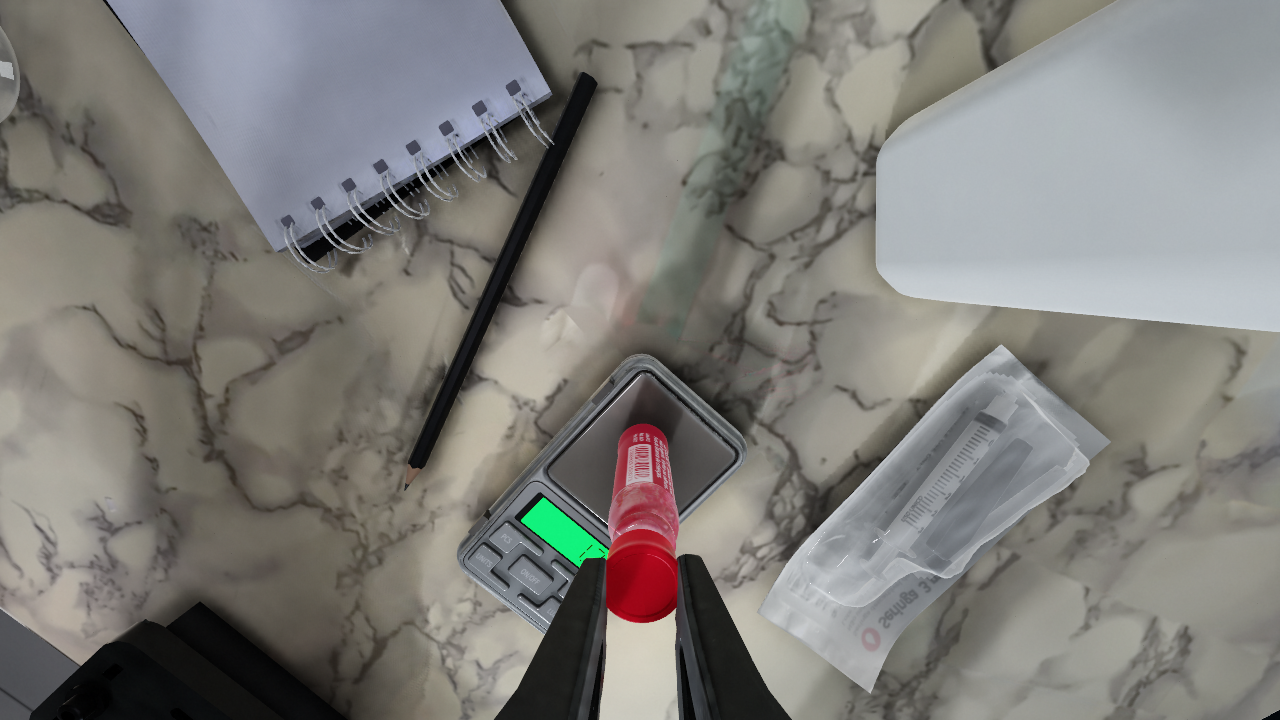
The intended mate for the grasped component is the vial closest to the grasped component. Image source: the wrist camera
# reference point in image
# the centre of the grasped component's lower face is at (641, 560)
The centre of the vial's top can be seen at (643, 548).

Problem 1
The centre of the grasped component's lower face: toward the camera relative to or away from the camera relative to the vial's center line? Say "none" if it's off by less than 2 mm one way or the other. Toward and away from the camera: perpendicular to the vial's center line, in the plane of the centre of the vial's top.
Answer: none
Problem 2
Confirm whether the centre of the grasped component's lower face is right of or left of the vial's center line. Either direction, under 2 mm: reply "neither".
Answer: neither
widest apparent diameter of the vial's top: 65 px
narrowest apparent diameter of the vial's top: 57 px
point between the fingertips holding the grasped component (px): (641, 573)
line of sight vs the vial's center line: 36 degrees
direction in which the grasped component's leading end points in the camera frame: [0.00, -0.15, 0.99]
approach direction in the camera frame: [0.00, -0.21, 0.98]
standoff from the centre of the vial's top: 3.9 mm
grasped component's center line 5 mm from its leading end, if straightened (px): (641, 575)
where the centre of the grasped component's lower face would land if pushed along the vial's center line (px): (641, 549)
